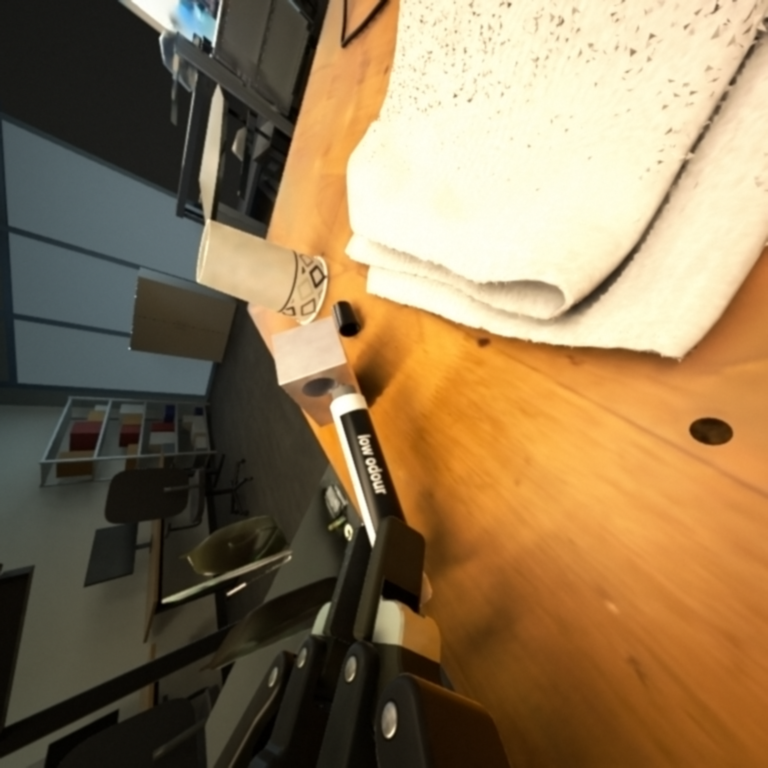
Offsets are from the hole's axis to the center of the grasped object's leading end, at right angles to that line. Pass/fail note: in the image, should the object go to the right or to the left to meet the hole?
To the left
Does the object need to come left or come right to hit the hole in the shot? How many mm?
Left, 11.8 mm
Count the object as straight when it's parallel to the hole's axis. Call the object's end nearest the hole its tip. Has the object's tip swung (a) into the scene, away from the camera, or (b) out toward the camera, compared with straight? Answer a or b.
b
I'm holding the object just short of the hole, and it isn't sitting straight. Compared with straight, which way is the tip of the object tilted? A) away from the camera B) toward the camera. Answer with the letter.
B
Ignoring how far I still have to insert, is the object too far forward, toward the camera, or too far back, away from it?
It's too far forward.
